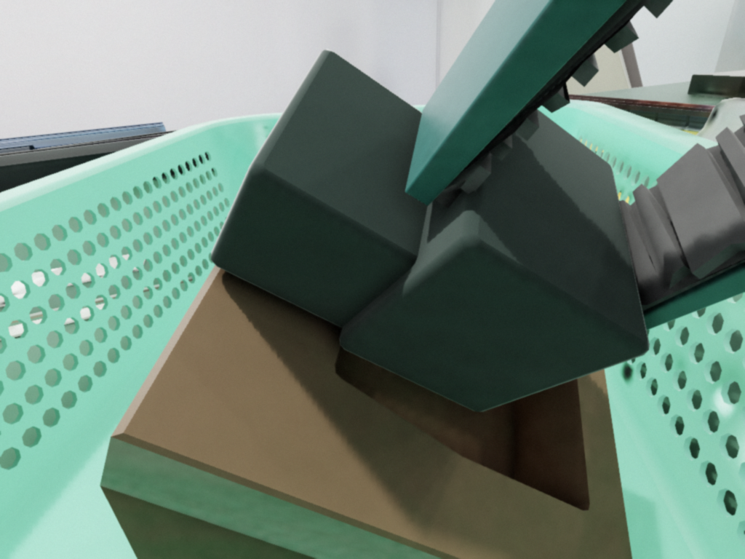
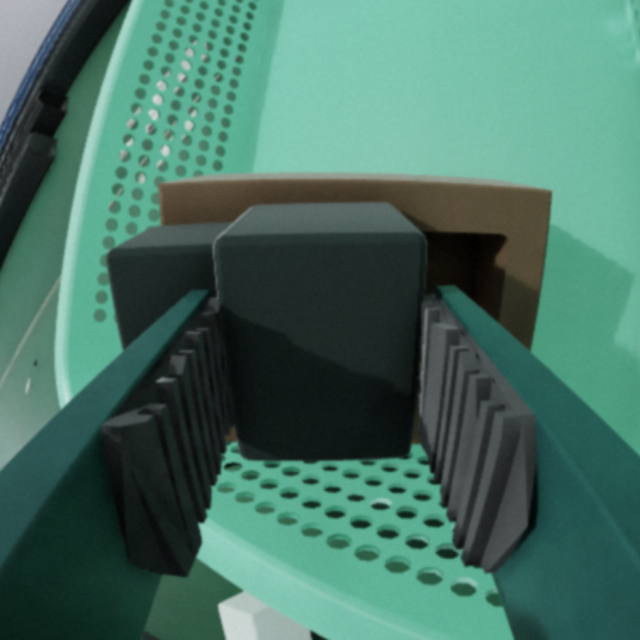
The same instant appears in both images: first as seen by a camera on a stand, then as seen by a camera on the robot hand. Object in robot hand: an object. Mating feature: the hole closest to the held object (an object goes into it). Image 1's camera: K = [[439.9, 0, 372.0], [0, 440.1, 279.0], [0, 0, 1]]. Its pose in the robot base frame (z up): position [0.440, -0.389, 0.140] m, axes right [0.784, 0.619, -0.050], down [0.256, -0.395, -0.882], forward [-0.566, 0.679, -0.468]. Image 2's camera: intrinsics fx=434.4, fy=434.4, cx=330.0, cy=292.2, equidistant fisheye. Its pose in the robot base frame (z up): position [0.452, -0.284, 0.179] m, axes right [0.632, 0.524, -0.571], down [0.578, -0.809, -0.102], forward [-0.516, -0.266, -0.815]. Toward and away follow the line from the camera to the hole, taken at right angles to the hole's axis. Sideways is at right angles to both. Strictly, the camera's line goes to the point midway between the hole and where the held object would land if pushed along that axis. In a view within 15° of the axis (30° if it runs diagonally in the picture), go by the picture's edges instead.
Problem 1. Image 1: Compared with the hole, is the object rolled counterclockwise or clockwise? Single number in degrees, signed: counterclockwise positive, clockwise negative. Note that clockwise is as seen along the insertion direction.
1
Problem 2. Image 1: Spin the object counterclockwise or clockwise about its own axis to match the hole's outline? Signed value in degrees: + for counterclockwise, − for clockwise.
-1
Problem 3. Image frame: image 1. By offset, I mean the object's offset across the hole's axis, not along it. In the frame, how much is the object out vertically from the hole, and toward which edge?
29.4 mm, toward the top edge
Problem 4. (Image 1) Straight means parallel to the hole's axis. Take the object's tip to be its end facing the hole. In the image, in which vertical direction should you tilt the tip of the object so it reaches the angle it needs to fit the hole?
Down
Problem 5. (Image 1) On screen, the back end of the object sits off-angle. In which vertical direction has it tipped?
Down
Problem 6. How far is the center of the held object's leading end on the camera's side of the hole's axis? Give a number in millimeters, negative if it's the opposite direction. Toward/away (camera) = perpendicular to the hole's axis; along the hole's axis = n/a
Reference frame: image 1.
9.7
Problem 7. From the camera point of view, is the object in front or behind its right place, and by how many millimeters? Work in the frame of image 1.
In front, 9.7 mm
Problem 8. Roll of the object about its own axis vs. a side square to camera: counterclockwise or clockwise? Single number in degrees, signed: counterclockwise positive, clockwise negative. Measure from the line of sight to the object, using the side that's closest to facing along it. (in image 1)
23
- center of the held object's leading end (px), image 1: [376, 265]
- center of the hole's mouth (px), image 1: [477, 354]
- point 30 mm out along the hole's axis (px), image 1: [587, 293]
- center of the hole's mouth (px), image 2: [385, 320]
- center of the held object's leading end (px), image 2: [270, 293]
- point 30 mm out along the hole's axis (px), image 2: [401, 375]
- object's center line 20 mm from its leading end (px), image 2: [259, 324]
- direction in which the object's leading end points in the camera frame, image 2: [-0.01, -0.33, 0.94]
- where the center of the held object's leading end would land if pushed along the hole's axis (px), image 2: [270, 291]
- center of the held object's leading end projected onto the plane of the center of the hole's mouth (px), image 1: [373, 268]
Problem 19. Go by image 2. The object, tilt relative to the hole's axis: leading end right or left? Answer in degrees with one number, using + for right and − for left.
-1
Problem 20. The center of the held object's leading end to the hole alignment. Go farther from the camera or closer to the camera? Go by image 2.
farther
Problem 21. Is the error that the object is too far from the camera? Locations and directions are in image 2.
No
